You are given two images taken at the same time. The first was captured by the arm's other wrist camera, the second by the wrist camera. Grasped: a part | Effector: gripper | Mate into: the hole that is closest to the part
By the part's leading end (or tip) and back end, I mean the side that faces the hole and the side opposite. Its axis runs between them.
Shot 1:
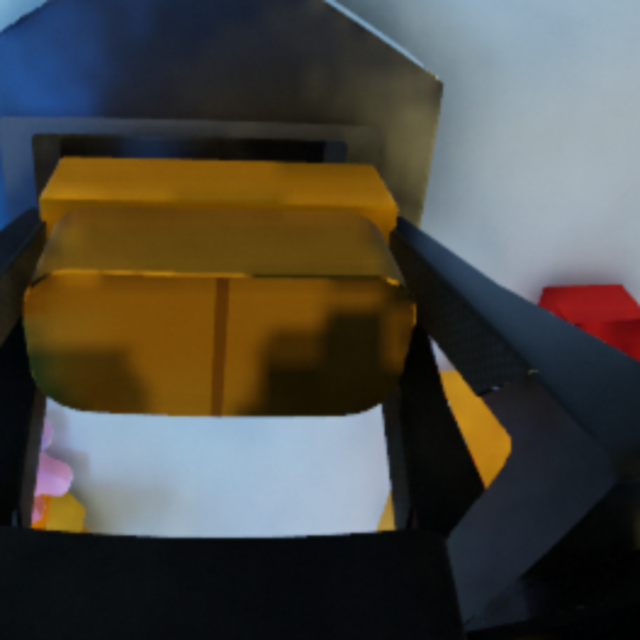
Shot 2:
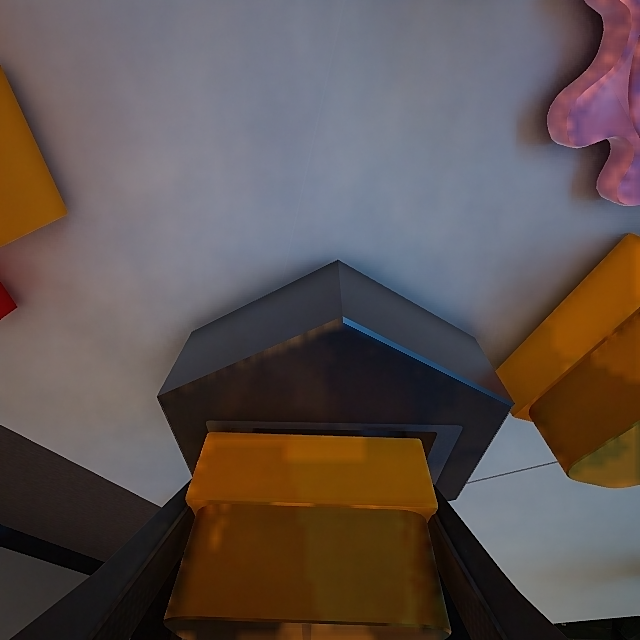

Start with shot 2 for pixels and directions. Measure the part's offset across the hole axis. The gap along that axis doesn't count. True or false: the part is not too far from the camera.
True
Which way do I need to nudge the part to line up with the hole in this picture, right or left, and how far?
Right, 5.9 mm
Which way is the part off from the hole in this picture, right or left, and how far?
Left, 5.9 mm
